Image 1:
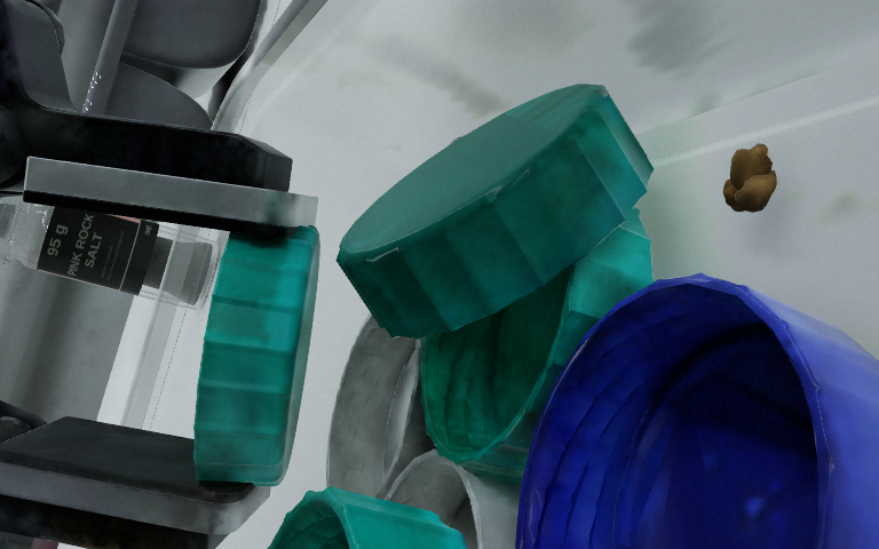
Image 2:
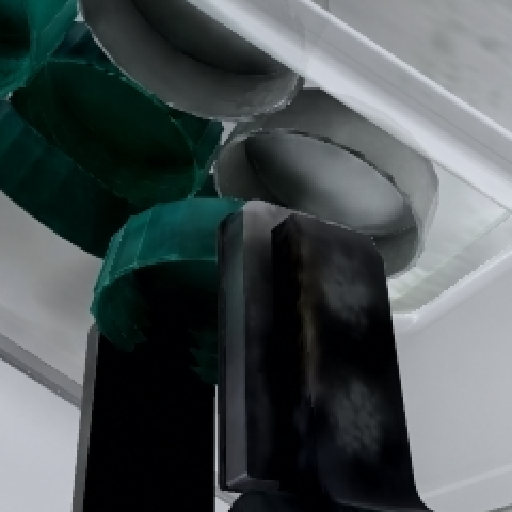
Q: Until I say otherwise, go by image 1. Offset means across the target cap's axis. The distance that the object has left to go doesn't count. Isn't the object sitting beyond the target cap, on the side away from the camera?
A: No
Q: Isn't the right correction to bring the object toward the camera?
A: No
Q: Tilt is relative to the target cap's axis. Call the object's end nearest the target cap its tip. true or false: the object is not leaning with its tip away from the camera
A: true
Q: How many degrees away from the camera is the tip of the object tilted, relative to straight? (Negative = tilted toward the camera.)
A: -16.6°
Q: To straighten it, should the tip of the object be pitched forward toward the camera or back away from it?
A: The tip should be pitched back away from the camera.
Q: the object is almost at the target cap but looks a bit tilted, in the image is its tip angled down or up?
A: its tip is angled up.
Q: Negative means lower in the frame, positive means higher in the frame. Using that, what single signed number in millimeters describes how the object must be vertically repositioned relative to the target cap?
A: -5 mm
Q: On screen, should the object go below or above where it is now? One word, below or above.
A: below
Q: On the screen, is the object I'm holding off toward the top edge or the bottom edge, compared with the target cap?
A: top
